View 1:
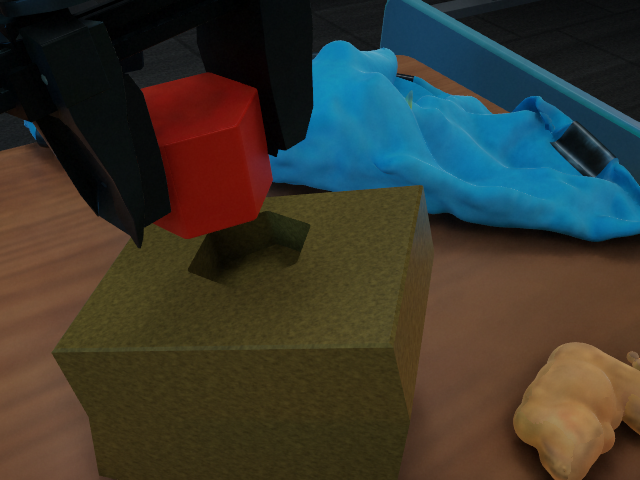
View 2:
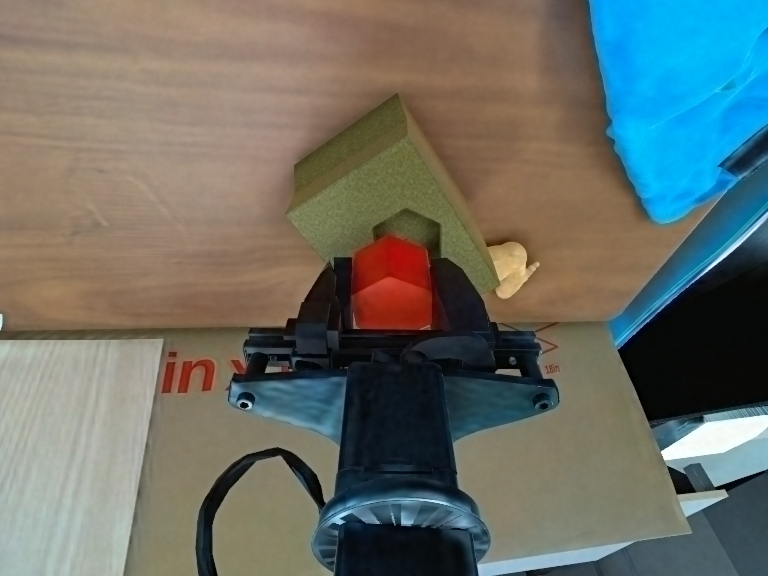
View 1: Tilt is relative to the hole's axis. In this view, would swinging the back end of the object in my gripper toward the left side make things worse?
No

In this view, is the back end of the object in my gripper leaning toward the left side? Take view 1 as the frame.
No

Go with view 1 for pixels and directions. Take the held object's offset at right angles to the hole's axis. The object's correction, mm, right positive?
6.2 mm

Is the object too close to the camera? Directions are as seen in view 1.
Yes.

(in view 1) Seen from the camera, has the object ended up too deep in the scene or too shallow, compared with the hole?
Too shallow

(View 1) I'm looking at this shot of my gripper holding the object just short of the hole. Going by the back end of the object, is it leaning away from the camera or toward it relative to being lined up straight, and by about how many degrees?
Toward the camera, 6.1°
